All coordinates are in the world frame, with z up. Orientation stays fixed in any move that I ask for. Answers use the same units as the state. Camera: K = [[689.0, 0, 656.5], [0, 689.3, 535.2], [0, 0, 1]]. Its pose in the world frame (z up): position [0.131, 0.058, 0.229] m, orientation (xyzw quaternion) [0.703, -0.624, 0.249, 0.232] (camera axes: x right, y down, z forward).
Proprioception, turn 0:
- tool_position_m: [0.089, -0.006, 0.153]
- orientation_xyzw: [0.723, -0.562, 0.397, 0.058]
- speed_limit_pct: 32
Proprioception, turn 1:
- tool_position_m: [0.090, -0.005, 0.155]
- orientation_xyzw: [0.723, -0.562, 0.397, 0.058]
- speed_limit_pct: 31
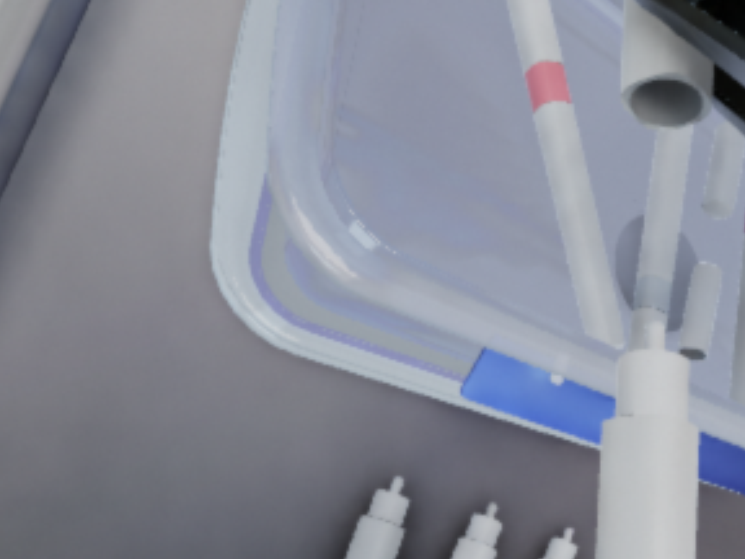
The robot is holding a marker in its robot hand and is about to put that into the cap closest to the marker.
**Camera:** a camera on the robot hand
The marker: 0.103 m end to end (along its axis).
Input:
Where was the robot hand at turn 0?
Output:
[0.089, -0.006, 0.153]

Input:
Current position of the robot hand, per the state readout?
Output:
[0.090, -0.005, 0.155]

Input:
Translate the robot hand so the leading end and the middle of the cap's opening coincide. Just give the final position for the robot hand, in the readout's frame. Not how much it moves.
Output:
[0.124, -0.005, 0.153]
